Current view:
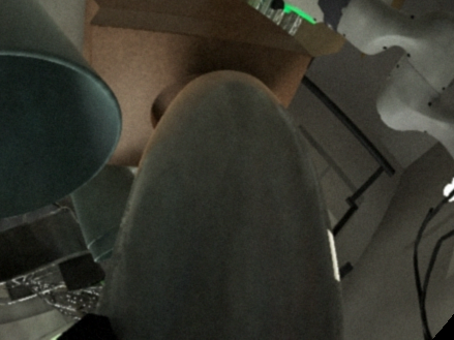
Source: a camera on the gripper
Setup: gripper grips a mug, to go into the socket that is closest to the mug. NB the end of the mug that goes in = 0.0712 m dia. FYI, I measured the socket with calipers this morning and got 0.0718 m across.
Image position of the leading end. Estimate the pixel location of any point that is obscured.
(224,108)

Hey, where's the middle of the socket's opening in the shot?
(201,116)

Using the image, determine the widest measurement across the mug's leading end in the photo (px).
95

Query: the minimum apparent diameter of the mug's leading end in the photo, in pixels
68

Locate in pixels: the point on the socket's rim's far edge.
(210,146)

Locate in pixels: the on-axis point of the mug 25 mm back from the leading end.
(225,138)

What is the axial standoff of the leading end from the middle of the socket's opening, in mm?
11

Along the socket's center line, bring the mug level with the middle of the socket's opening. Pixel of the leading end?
(221,97)

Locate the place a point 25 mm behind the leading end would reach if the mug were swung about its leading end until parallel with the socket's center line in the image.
(233,136)

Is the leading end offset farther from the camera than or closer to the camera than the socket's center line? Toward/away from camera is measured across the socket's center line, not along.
closer

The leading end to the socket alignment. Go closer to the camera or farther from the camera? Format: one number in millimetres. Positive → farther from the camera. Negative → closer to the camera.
12

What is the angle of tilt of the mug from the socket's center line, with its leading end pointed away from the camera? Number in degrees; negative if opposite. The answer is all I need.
-2

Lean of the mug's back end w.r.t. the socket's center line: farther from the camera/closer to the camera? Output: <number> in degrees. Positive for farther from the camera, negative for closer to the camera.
2

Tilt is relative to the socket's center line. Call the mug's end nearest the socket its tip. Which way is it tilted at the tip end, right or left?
right

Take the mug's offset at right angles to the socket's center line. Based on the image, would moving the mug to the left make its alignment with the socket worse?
No

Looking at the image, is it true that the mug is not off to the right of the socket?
No

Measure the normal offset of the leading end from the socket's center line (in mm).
21
